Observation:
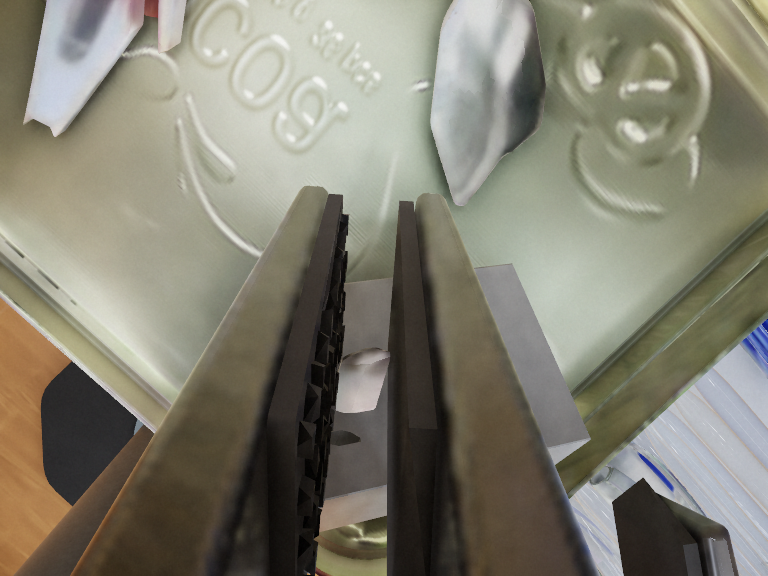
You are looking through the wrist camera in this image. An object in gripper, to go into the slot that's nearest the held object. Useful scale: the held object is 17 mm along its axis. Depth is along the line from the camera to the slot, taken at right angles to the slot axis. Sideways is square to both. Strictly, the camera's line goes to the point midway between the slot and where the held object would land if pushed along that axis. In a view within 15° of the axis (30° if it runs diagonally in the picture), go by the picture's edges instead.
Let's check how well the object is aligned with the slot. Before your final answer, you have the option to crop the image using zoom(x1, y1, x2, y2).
zoom(260, 300, 490, 530)
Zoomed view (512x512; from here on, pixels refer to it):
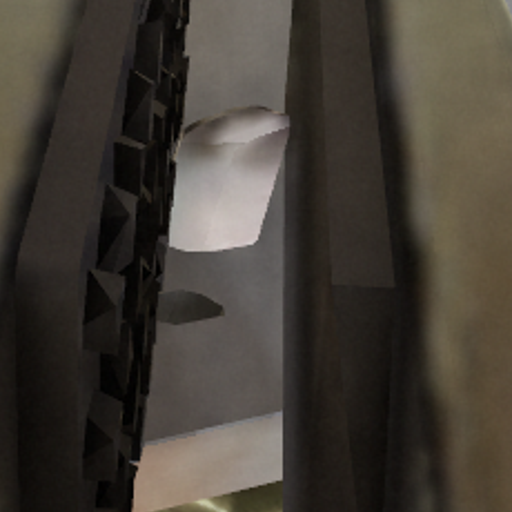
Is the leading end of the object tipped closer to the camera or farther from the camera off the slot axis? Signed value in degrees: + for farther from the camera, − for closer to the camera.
-5.1
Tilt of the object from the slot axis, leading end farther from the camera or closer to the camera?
closer
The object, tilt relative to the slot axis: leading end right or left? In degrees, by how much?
3.1° right
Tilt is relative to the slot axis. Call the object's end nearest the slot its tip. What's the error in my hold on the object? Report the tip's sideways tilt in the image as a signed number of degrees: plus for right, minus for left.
3.1°
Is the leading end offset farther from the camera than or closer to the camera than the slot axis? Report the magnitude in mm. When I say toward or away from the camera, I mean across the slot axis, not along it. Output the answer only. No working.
6.7 mm closer
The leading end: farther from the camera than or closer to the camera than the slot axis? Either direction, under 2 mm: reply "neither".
closer
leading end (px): [203, 244]
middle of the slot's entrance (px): [178, 307]
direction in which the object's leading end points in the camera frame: [-0.18, 0.62, 0.76]
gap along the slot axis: 30.2 mm
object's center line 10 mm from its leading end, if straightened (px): [228, 186]
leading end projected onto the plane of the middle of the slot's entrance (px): [148, 373]
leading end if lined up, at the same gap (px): [238, 166]
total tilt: 6.0°
